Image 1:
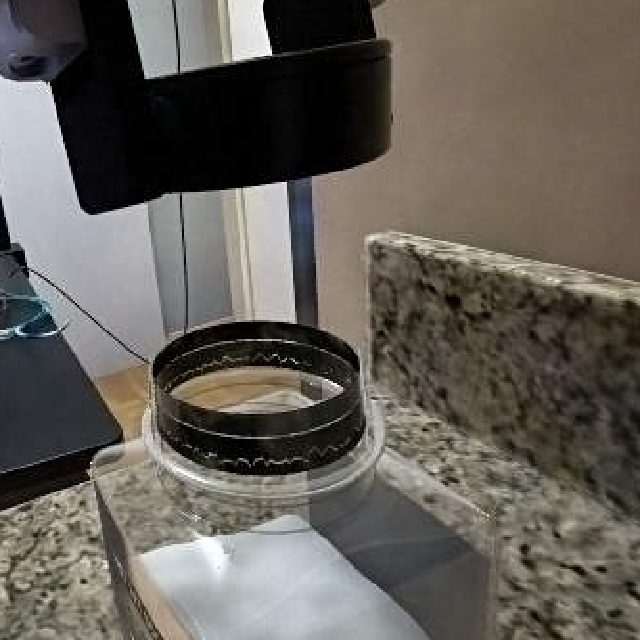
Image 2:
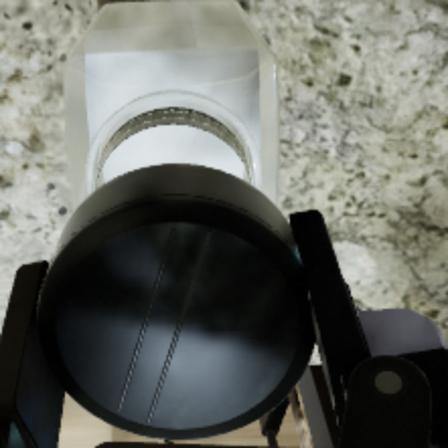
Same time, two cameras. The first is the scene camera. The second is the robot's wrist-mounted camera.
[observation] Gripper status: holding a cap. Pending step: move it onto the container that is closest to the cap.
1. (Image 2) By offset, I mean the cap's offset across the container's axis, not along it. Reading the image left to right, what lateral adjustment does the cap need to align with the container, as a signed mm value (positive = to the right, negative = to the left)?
-0.7 mm
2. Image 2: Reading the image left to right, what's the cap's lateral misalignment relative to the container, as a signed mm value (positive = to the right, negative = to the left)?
+0.7 mm
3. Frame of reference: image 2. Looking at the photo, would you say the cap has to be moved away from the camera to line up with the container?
Yes
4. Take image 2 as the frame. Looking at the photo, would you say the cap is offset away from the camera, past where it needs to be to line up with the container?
No
